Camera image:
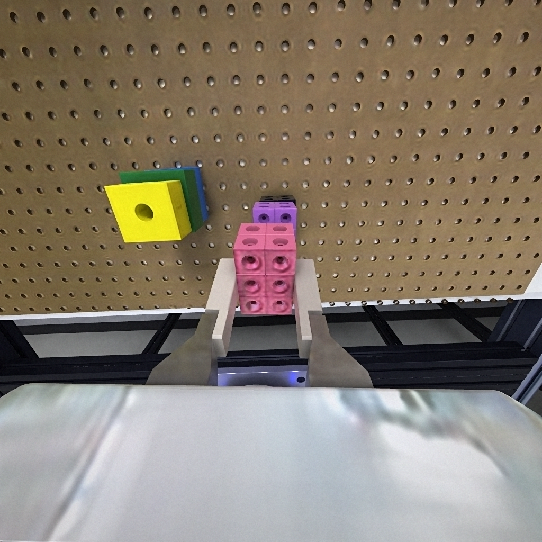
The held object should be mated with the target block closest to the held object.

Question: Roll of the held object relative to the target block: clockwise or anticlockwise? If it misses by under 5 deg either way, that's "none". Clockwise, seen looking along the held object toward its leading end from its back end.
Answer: none
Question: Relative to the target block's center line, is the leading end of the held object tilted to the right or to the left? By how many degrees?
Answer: 1 deg right
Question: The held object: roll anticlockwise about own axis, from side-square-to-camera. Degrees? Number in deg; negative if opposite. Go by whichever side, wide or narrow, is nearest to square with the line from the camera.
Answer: 4
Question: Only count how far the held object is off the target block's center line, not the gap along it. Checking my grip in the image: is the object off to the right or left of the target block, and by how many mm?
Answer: Left, 6.8 mm
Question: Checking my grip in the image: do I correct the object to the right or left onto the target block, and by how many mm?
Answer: Right, 6.8 mm
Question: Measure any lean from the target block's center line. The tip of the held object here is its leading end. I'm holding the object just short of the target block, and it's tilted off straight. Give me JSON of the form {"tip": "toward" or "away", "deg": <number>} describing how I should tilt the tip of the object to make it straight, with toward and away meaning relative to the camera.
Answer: {"tip": "away", "deg": 10}
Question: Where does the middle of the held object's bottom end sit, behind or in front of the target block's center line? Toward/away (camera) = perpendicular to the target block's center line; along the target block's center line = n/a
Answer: Behind
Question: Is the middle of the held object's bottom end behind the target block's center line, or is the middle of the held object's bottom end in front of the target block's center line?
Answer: Behind
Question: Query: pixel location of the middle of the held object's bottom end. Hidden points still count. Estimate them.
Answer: (267, 255)
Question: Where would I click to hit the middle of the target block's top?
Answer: (274, 239)
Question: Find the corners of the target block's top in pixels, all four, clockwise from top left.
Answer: (251, 208), (297, 207), (294, 266), (254, 267)
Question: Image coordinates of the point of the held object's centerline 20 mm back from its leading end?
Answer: (266, 269)
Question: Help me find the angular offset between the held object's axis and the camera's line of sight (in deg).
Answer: 32
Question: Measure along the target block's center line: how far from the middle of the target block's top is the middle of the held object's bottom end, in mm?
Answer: Hard to tell at this size: about 23 to 46 mm. A closer look would help.
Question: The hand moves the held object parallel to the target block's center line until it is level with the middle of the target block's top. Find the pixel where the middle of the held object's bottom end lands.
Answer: (267, 244)
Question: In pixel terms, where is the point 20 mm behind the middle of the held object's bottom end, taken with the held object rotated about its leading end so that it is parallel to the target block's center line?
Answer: (266, 265)
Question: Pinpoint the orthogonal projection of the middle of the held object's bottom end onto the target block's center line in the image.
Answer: (275, 250)
